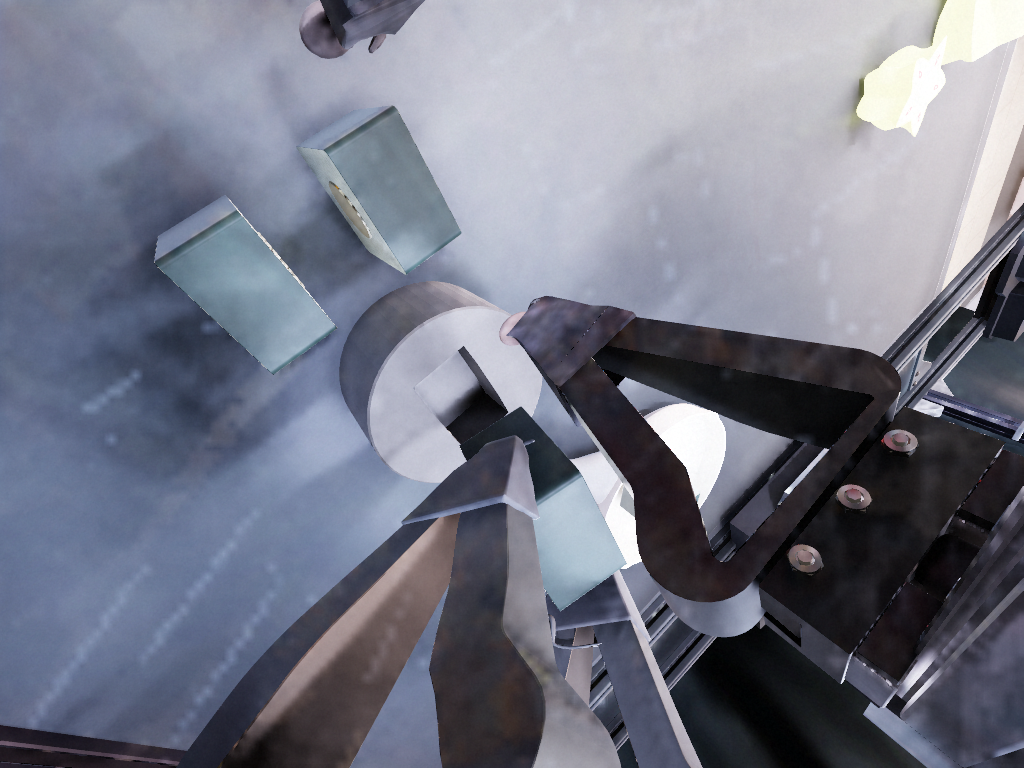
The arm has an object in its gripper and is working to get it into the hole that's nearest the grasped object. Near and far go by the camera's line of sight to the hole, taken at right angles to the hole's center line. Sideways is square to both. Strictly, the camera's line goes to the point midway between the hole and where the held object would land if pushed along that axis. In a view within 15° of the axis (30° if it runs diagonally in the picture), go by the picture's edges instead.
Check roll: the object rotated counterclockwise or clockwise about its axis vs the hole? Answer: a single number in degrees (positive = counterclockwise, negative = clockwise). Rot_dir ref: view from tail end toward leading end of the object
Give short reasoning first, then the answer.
Across its leading end, its midline runs from (486, 485) to (543, 448)
Matched to the hole, that would run from (487, 487) to (542, 446)
So it's rolled about 5° clockwise
So: -5
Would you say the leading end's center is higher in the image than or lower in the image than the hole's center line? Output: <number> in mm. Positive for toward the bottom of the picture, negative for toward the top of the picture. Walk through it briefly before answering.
Leading end at (515, 466), hole at (465, 401)
Gap along the axis ≈ 37.2 mm
Pushed straight in, it lands at (459, 411)
Its miss has a component of 11.4 px toward the bottom of the picture
Scale that way ≈ 2.75 px/mm
Offset = 11.4 / 2.75 = 4.1 mm
So: 4.1
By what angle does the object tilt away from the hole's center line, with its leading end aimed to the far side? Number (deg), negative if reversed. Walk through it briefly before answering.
Leading end at (515, 466)
30 mm back along its center line: (557, 529)
If it were straight, that would be at (579, 530)
The difference has a component of 13.1 px to the near side
At about 2.07 px/mm, that's 13.1 / 2.07 = 6.3 mm
Its tail end leans asin(6.3 / 30) = 12° that way, so its leading end points to the far side
So: 12
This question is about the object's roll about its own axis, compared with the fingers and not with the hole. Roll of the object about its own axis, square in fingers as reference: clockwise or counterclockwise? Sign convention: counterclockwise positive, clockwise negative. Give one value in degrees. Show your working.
Across its leading end, its midline runs from (486, 485) to (543, 448)
Square in the fingers, that would run from (488, 488) to (541, 445)
So it's rolled about 7° clockwise
So: -7
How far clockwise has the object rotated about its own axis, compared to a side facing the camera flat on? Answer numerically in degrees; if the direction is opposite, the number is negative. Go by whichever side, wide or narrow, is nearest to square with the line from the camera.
2
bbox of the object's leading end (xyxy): [457, 403, 564, 523]
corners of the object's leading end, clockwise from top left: (457, 443), (519, 403), (564, 487), (511, 523)
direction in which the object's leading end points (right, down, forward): [-0.35, -0.36, 0.86]
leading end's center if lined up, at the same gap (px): (522, 454)
